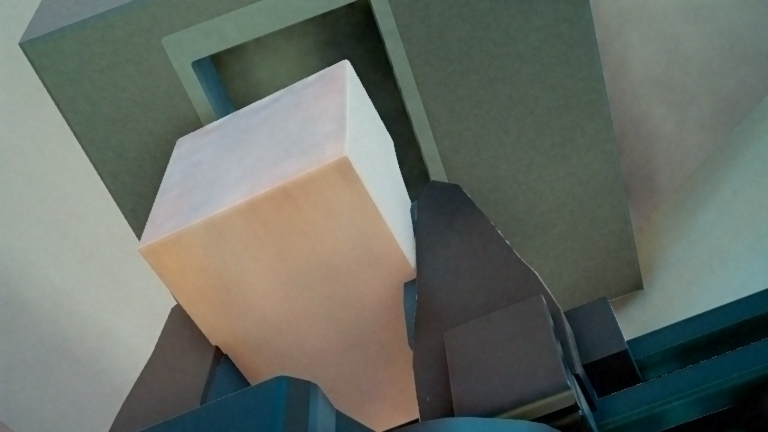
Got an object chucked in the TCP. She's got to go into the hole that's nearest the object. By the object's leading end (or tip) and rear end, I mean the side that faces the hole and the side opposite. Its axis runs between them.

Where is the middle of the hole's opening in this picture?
[343, 183]
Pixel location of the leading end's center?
[353, 248]
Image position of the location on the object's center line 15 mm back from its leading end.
[353, 305]
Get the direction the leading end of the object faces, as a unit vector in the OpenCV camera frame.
[-0.04, -0.54, 0.84]
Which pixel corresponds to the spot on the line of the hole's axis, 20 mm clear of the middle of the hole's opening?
[357, 248]
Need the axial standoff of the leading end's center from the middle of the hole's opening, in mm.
16.2 mm
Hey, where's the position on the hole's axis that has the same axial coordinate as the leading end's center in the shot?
[354, 234]
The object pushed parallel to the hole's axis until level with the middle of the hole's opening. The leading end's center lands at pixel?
[342, 197]
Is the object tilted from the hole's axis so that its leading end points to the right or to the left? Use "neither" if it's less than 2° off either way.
right
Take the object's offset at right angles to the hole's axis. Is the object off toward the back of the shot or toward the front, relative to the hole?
Toward the back
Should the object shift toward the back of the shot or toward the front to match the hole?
Toward the front
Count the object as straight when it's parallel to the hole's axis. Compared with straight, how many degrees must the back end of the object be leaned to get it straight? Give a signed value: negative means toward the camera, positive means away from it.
+2°
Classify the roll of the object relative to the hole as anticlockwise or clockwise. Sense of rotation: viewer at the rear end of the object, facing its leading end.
anticlockwise
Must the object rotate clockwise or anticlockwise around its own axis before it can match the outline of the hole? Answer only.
clockwise
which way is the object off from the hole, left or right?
left
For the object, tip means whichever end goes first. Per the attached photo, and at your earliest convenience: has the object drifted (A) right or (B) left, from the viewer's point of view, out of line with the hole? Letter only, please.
B
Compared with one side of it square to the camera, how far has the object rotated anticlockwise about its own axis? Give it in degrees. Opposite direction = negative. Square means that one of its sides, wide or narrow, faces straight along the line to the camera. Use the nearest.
27
